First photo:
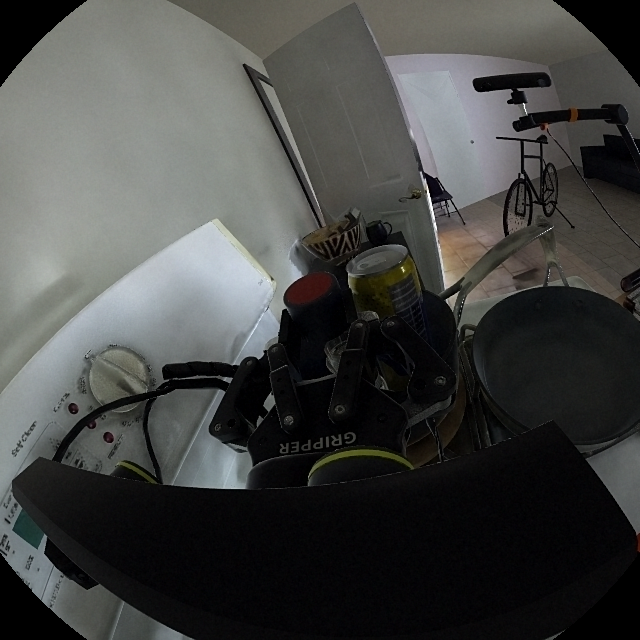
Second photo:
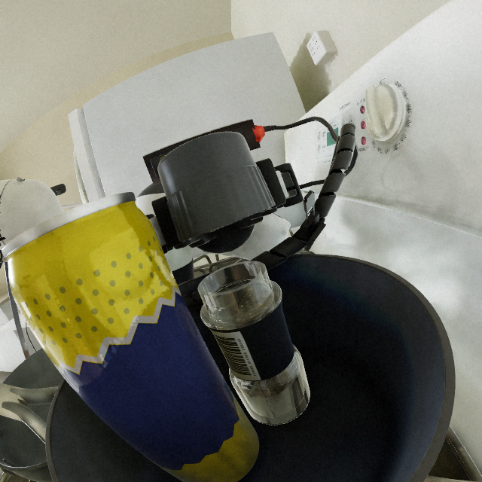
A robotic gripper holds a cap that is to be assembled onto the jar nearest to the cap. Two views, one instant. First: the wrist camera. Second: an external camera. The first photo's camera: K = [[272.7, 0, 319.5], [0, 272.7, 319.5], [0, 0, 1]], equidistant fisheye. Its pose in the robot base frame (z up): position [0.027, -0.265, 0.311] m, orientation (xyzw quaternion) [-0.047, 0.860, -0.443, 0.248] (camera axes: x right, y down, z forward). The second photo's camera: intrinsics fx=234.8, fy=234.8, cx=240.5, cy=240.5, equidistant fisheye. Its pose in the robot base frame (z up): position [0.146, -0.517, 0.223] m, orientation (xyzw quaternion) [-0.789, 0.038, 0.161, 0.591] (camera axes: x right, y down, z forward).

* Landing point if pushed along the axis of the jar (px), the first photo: (336,345)
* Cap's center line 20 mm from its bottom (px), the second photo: (211,180)
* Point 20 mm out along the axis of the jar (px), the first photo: (334,324)
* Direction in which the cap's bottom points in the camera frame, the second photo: [0.36, 0.93, 0.11]
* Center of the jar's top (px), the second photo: (231,276)
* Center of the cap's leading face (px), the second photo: (227,223)
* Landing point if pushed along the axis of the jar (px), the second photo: (243,272)

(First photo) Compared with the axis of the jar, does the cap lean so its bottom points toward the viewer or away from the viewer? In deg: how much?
8.6° away

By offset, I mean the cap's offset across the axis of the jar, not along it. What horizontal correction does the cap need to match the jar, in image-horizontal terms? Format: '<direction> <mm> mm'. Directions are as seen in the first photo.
right 5.9 mm
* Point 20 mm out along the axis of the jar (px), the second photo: (216,236)

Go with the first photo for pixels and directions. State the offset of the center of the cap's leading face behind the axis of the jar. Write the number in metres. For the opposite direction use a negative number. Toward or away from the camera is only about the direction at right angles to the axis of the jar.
+0.0020

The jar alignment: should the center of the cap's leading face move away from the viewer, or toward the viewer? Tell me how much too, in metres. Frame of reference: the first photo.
0.0020 m toward
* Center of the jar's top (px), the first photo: (343,343)
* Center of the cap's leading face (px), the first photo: (325,322)
